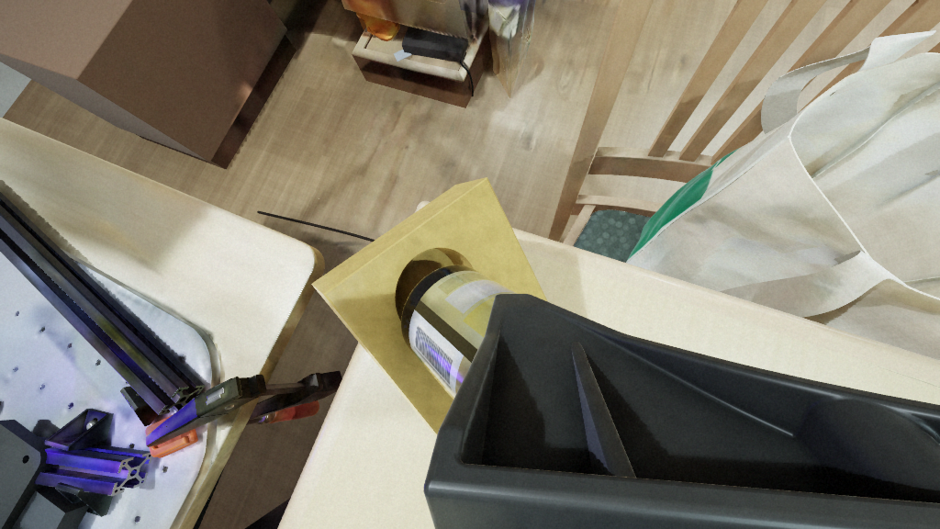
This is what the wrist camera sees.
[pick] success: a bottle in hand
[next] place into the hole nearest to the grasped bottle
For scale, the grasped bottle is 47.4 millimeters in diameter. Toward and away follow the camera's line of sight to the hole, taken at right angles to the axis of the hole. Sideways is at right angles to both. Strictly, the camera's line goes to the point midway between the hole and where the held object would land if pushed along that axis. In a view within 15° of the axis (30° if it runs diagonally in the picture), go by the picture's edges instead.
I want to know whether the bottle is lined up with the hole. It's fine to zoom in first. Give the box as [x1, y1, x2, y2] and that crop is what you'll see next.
[340, 190, 540, 390]
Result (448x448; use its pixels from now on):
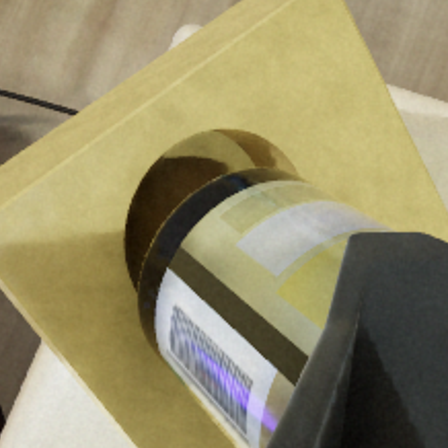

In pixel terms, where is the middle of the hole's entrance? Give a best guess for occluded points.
(224, 232)

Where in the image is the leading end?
(235, 268)

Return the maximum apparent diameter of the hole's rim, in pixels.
210 px

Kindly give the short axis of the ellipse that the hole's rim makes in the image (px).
182 px

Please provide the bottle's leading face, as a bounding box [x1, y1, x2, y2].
[135, 166, 321, 364]

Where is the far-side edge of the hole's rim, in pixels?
(303, 262)

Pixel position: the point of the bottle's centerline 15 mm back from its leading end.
(274, 300)

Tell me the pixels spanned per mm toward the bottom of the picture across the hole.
4.4

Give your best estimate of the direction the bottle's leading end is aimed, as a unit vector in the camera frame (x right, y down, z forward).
[-0.57, -0.31, 0.76]

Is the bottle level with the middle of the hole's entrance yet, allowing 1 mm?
No

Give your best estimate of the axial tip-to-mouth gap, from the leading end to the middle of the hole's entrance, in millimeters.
13.9 mm

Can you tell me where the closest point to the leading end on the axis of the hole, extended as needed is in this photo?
(254, 242)

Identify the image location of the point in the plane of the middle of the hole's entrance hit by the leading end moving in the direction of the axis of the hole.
(206, 256)

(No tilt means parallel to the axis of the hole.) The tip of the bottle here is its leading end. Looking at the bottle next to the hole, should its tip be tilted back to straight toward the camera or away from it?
Its tip should be tilted back away from the camera.

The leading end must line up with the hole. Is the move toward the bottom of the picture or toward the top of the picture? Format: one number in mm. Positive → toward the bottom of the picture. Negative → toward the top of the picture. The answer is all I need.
-6.5

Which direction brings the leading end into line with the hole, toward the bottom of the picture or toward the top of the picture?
Up

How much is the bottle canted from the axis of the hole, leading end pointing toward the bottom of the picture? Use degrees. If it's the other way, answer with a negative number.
-11

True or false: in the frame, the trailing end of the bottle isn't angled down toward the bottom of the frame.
False

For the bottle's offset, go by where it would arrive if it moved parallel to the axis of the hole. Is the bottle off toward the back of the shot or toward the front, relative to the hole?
Toward the front

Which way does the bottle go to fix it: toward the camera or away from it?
Away from the camera, 2.3 mm.
